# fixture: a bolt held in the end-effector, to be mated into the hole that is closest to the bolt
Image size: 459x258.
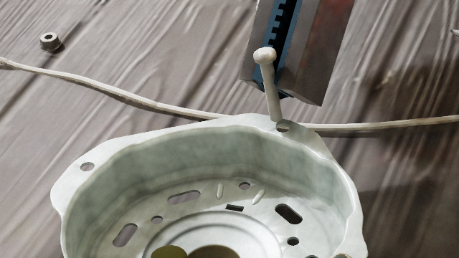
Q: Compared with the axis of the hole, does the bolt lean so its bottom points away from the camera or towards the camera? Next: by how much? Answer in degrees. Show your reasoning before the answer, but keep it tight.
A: If it were straight, the bolt would be seen about 52° from end-on
It's seen about 53° from end-on
Its back end leans 53 - 52 = 1° away from the camera, so its bottom points towards the camera
So: 1° towards

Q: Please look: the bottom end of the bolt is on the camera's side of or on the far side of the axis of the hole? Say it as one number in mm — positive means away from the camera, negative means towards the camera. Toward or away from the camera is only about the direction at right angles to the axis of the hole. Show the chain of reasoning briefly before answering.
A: Bottom at (276, 119), hole at (283, 127)
Gap along the axis ≈ 1.7 mm
Pushed straight in, it lands at (276, 123)
Its miss has a component of 5.2 px away from the camera
Scale that way ≈ 1.89 px/mm
Offset = 5.2 / 1.89 = 2.8 mm
So: 2.8

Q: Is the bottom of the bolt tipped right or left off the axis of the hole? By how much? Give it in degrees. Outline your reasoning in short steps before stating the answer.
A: Bottom at (276, 119)
20 mm back along its center line: (267, 70)
If it were straight, that would be at (273, 70)
The difference has a component of 5.7 px left
At about 3.14 px/mm, that's 5.7 / 3.14 = 1.8 mm
Its back end leans asin(1.8 / 20) = 5° that way, so its bottom points right
So: 5° right
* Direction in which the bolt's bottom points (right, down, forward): [0.17, 0.78, 0.61]
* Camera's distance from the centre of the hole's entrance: 34.0 cm
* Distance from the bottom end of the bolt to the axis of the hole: 3.4 mm
